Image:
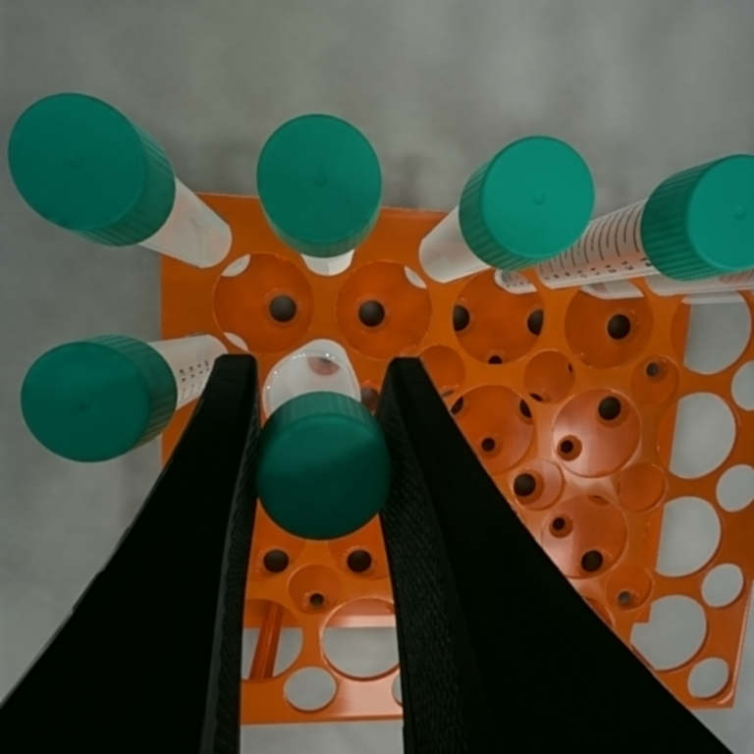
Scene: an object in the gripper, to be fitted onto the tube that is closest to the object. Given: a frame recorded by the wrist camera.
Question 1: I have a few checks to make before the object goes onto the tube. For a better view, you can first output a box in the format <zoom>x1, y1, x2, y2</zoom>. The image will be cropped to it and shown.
<zoom>120, 270, 420, 570</zoom>
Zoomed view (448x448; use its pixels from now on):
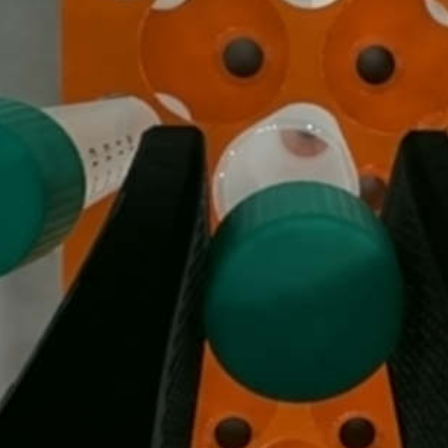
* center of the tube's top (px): (286, 191)
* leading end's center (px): (301, 271)
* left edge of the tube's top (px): (212, 192)
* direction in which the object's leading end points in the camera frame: [-0.18, -0.20, 0.96]

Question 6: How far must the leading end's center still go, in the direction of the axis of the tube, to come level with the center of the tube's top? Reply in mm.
Can't tell exactly when looking along the axis: probably 0 to 7 mm. A side view would help.
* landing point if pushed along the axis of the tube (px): (301, 267)
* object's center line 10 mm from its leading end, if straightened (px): (297, 301)

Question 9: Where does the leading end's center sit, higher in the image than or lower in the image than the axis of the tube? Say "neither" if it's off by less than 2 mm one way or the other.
lower

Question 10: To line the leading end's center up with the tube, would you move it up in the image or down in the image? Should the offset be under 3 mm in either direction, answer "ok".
up

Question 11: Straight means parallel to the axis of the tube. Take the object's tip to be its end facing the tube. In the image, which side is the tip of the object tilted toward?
Left

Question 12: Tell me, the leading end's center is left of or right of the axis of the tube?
right

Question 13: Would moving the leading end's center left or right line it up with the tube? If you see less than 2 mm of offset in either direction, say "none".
none

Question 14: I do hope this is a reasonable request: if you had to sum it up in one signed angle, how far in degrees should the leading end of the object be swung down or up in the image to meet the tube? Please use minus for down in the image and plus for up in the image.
-4.7°

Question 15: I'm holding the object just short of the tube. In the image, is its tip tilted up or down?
Up
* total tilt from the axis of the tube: 6.9°
